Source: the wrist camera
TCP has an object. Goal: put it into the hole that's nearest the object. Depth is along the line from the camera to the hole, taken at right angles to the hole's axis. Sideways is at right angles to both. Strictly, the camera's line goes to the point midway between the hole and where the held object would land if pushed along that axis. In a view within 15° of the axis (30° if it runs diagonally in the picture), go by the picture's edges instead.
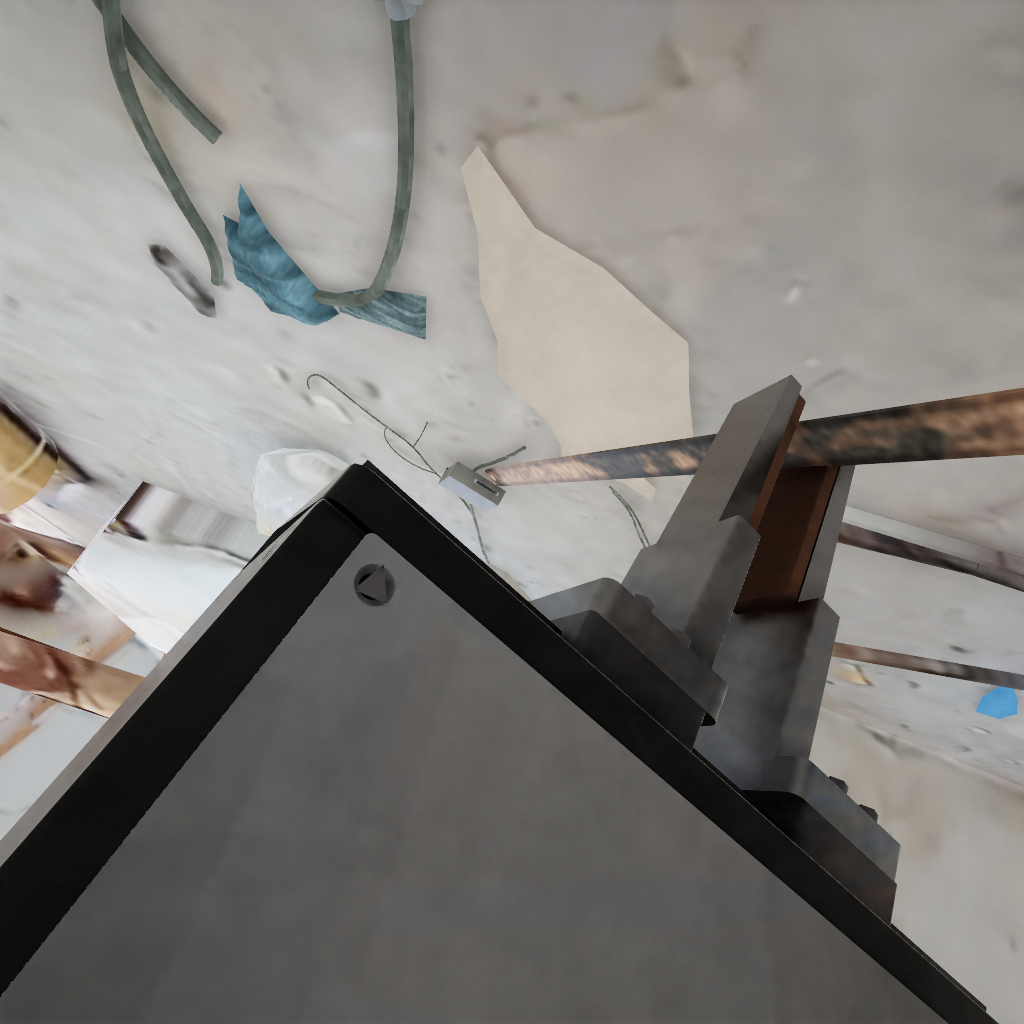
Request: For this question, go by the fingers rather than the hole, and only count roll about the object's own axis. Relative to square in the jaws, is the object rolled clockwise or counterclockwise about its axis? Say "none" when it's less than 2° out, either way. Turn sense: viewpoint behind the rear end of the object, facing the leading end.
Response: clockwise
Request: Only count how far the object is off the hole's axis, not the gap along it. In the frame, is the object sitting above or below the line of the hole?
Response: Above
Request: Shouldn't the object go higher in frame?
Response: No
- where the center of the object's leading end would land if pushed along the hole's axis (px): (488, 478)
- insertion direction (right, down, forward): [-0.31, 0.11, 0.95]
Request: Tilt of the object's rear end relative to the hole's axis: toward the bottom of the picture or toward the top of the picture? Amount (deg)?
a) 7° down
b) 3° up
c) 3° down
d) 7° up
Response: a
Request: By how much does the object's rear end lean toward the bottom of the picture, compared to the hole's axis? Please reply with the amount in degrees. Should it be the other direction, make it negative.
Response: 7
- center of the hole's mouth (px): (486, 487)
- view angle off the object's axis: 17°
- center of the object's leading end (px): (490, 477)
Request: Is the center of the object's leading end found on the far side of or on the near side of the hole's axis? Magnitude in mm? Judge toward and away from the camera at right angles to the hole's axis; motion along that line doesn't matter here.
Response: far side, 3.5 mm
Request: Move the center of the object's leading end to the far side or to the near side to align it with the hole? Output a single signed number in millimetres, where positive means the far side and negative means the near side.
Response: -3.5
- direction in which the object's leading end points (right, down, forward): [-0.31, -0.02, 0.95]
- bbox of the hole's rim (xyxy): [475, 480, 497, 495]
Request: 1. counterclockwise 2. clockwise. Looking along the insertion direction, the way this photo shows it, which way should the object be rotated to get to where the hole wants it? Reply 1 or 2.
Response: 1
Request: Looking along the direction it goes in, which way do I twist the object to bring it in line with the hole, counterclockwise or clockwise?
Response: Twist it 16° counterclockwise.
